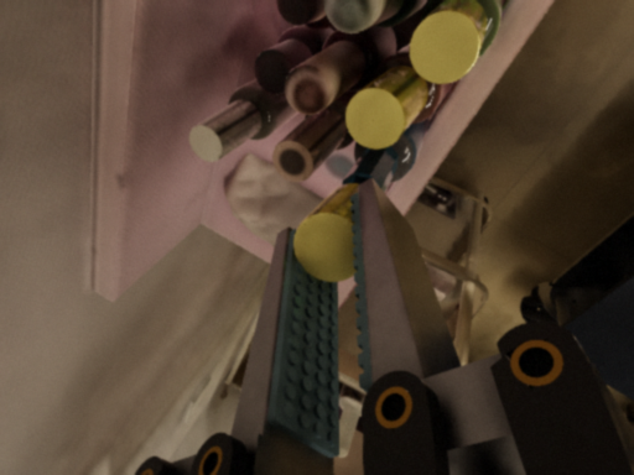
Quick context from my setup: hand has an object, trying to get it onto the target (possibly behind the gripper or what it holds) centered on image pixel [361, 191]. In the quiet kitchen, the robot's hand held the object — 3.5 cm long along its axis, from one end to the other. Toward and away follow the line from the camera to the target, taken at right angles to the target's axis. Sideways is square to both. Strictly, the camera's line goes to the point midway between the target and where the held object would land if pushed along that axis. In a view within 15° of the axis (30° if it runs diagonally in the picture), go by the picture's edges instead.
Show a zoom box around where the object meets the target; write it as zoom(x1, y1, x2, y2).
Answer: zoom(250, 140, 470, 360)
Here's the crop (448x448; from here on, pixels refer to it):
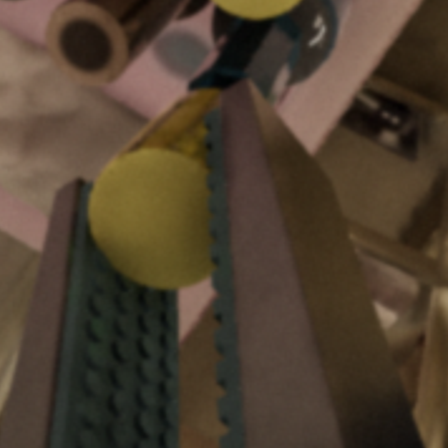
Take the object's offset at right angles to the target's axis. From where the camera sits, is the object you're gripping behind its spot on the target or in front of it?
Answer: In front
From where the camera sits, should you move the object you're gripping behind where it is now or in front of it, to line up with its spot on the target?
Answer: Behind
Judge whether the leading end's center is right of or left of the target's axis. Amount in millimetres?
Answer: 1.7 mm right
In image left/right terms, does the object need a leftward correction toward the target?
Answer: Yes
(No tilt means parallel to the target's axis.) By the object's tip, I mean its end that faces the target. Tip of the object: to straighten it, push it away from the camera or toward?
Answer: Toward
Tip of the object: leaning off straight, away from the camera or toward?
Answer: Away
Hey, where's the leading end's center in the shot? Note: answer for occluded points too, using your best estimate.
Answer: (211, 148)
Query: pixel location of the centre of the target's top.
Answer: (225, 105)
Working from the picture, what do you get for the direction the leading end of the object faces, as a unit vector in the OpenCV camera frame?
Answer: [0.28, -0.33, 0.90]
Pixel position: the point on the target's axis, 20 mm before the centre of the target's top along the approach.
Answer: (193, 158)
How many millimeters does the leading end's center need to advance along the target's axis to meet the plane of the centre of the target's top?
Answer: 17.2 mm
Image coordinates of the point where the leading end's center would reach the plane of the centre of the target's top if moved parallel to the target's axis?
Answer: (238, 103)
